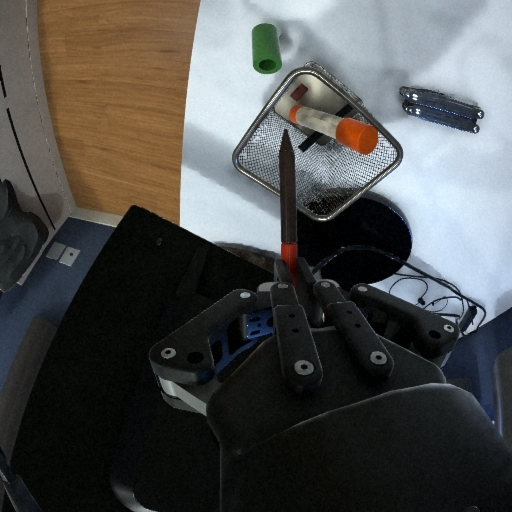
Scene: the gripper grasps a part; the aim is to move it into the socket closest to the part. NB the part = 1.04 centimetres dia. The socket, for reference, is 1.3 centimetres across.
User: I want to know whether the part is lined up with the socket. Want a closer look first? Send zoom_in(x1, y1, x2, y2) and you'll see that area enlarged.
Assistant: zoom_in(210, 40, 390, 220)
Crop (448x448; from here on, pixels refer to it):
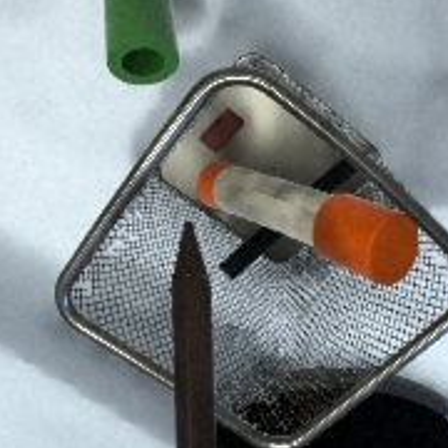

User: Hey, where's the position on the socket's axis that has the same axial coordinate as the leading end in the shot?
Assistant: (154, 222)

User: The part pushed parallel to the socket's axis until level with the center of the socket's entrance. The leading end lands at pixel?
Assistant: (172, 61)

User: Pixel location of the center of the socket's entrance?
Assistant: (143, 62)

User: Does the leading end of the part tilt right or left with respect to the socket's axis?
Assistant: Right

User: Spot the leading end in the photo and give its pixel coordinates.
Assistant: (188, 221)

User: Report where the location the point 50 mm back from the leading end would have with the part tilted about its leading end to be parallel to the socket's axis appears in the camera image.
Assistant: (201, 401)

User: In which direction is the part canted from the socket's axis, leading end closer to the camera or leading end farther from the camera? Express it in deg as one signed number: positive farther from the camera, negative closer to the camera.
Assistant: -12

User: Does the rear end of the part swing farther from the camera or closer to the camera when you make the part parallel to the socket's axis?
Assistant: Closer

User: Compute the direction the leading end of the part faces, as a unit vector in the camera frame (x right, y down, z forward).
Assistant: [-0.03, -0.99, -0.14]

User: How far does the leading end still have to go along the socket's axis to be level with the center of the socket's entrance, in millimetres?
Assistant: 62 mm

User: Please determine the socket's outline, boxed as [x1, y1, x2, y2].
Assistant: [121, 48, 164, 76]

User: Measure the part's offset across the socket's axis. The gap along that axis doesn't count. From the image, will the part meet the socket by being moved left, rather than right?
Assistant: Yes

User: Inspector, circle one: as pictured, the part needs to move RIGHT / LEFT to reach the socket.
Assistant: Left

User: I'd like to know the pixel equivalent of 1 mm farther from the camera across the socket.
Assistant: 2.2
